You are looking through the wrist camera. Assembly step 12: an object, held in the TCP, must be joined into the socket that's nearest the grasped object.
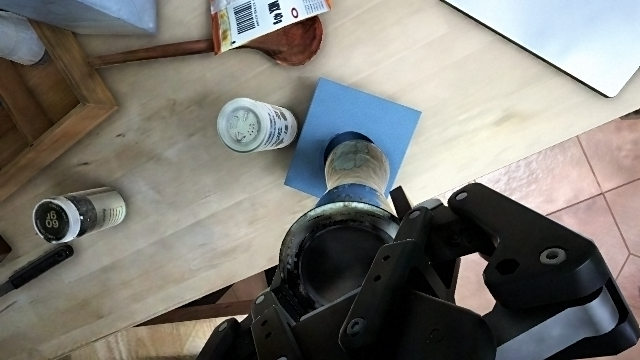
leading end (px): (357, 171)
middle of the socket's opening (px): (349, 162)
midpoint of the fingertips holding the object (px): (349, 230)
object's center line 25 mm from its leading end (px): (356, 177)
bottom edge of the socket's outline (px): (348, 192)
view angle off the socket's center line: 7°
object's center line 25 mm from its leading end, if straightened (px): (355, 174)
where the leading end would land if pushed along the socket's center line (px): (358, 169)

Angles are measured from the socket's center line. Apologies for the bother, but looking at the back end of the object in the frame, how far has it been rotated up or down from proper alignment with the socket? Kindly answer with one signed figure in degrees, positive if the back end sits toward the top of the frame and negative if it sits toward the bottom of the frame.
-7°

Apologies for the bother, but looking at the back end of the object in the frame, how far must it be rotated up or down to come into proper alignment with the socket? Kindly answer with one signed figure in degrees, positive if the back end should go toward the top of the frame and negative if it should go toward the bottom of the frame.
+7°

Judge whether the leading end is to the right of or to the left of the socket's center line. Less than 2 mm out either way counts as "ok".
right

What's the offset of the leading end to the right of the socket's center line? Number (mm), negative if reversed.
9.6

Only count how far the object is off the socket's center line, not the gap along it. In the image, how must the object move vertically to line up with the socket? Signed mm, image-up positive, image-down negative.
+7.2 mm

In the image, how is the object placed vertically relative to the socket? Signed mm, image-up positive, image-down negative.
-7.2 mm
